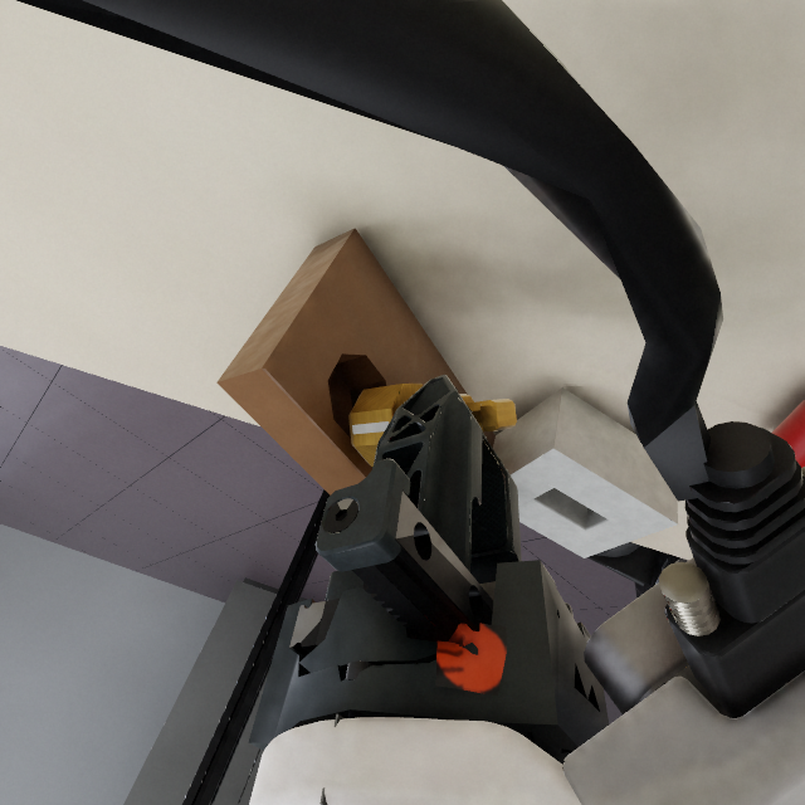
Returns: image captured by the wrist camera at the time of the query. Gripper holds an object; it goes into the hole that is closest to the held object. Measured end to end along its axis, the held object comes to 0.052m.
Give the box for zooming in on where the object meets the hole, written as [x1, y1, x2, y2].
[290, 300, 600, 610]
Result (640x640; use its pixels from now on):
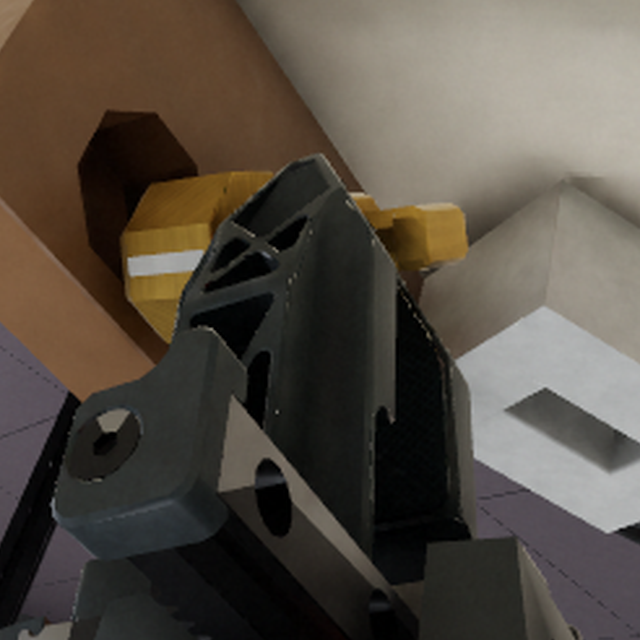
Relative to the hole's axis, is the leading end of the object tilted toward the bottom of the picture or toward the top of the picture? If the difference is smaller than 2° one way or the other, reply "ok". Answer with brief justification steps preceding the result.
Leading end at [165, 262]
50 mm back along its center line: [438, 235]
If it were straight, that would be at [435, 210]
The difference has a component of 24.5 px toward the bottom of the picture
At about 7.03 px/mm, that's 24.5 / 7.03 = 3.5 mm
Its rear end leans asin(3.5 / 50) = 4° that way, so its leading end points toward the top of the picture
Answer: up
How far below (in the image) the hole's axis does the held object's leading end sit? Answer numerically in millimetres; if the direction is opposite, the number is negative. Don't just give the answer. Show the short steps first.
Leading end at [165, 262], hole at [146, 202]
Gap along the axis ≈ 2.1 mm
Pushed straight in, it lands at [156, 264]
Its miss has a component of 62.4 px toward the bottom of the picture
Scale that way ≈ 5.92 px/mm
Offset = 62.4 / 5.92 = 10.5 mm
Answer: 10.5
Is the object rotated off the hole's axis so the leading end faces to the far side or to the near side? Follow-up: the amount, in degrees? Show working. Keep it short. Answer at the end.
If it were straight, the object would be seen about 51° from end-on
It's seen about 51° from end-on
Its rear end leans 51 - 51 = 0°
Answer: 0°
